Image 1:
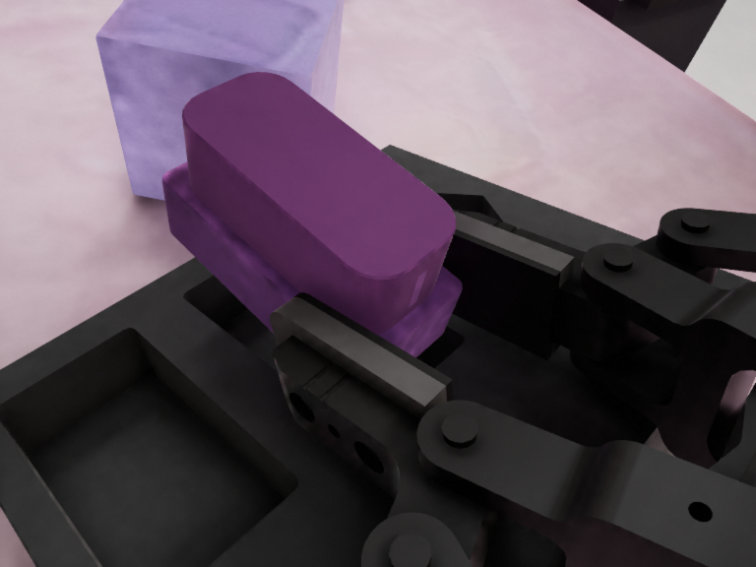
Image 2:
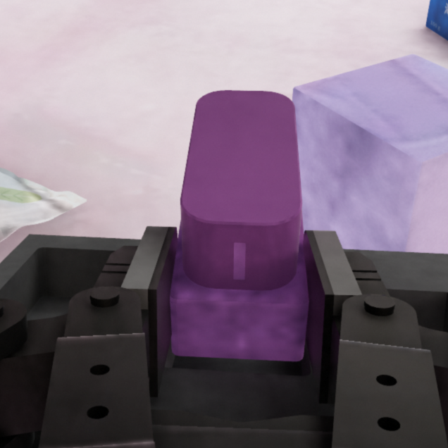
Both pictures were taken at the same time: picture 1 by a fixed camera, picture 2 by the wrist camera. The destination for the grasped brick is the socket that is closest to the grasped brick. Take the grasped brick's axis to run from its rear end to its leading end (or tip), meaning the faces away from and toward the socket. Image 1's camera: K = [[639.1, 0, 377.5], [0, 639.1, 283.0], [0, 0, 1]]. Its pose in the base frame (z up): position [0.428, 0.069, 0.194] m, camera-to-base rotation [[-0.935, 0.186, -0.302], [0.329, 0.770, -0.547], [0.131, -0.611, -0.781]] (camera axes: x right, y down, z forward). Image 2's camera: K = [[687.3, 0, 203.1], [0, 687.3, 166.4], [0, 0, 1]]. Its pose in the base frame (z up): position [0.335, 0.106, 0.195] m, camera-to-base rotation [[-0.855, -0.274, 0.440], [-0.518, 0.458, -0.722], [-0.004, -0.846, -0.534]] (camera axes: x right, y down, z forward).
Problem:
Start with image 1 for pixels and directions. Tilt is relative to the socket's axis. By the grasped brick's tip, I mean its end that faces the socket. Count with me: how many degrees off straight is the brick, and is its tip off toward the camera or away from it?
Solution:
16.7 degrees, away from the camera.

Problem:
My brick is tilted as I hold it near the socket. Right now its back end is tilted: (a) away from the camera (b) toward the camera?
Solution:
b

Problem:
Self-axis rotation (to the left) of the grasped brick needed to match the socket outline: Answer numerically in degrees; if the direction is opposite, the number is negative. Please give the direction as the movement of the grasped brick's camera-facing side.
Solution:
1.5

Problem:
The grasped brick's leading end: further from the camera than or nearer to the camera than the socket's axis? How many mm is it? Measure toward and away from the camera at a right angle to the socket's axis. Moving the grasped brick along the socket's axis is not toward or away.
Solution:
further, 0.6 mm

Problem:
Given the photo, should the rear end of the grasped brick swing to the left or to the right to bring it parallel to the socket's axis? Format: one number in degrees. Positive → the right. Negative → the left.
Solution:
-10.8

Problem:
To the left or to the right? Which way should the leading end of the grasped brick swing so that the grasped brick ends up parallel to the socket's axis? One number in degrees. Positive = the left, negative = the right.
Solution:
-10.8

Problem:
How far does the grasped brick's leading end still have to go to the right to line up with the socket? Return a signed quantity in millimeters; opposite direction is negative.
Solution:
0.3

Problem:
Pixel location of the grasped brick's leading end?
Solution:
[304, 279]

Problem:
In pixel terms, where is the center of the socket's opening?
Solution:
[313, 315]

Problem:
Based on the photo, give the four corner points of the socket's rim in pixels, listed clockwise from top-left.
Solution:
[180, 295], [283, 233], [468, 338], [358, 434]

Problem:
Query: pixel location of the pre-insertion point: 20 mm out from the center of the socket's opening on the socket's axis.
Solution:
[299, 249]

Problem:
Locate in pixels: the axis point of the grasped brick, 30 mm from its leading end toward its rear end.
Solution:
[313, 188]

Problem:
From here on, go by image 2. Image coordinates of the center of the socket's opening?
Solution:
[239, 304]

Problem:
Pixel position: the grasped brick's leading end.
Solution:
[240, 264]

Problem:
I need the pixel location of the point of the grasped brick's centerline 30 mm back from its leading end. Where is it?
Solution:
[242, 170]

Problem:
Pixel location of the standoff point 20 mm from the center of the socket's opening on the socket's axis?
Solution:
[241, 233]

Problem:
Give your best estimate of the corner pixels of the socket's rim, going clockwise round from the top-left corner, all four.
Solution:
[189, 254], [299, 259], [311, 376], [154, 366]

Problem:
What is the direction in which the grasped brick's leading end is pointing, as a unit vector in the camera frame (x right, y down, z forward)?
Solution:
[0.01, 0.83, 0.56]

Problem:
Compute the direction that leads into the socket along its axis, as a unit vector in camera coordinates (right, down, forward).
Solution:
[-0.01, 0.97, 0.25]

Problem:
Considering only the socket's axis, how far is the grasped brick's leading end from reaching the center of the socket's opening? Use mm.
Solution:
10.9 mm

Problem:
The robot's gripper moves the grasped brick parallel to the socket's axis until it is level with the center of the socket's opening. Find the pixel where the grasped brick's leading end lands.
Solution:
[239, 303]

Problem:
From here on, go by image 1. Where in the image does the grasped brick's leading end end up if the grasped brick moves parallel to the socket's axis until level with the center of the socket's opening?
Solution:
[312, 314]

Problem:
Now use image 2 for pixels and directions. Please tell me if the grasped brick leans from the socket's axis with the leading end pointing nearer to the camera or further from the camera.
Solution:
further

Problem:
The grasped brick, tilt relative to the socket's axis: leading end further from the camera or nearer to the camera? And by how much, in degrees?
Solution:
further, 19.8°
